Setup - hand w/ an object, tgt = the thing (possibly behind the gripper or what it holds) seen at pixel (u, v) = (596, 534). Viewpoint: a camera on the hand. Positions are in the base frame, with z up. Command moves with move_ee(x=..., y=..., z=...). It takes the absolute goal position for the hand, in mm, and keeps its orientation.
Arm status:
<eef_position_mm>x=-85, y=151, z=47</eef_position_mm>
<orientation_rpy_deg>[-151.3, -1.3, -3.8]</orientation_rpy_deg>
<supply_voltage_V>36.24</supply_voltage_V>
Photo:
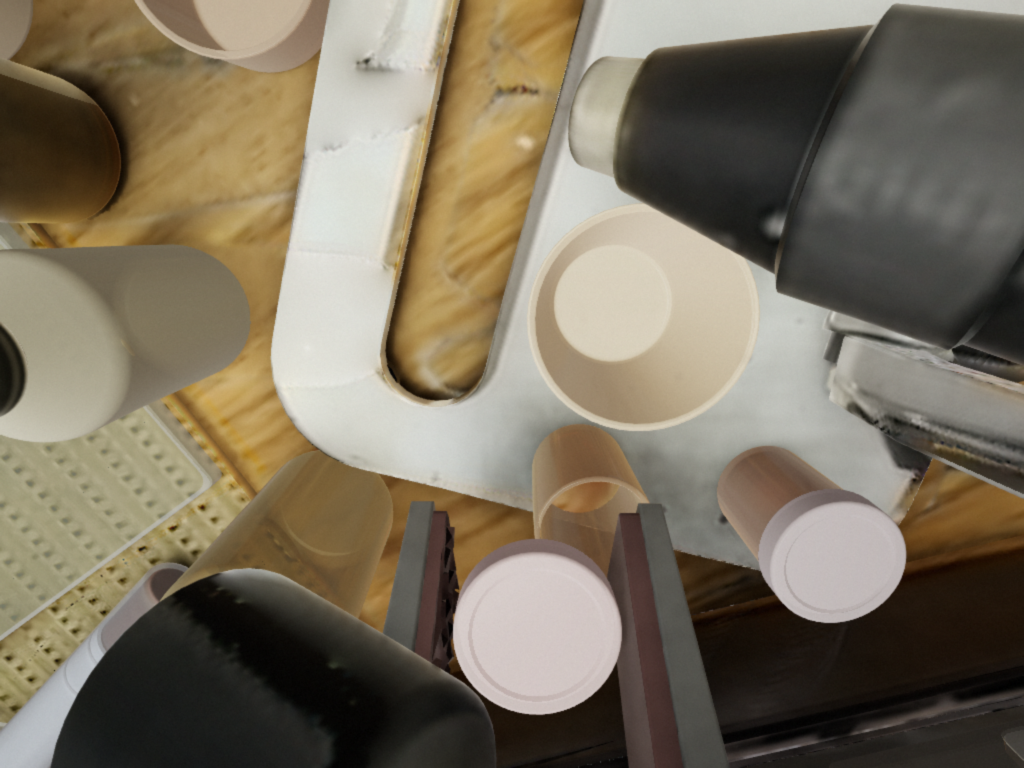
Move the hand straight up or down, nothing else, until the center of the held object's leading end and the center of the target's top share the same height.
move_ee(x=-85, y=151, z=29)
